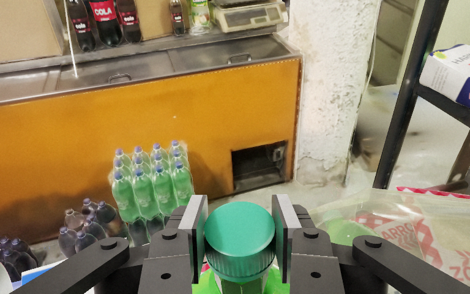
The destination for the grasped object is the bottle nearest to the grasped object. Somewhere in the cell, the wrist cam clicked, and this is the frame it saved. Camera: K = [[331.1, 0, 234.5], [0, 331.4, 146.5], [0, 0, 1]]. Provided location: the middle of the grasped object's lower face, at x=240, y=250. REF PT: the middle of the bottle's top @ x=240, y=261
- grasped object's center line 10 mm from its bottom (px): x=240, y=235
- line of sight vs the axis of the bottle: 35°
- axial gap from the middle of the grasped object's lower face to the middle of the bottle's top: 10.6 mm
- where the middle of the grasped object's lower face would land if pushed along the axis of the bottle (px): x=241, y=264

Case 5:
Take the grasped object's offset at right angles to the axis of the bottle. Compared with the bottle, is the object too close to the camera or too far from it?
Too close

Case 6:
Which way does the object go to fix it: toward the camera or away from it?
Away from the camera, 1.5 mm.

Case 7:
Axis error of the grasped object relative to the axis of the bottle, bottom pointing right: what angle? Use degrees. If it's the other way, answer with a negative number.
0

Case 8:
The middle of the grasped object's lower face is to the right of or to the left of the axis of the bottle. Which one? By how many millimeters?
0.4 mm right
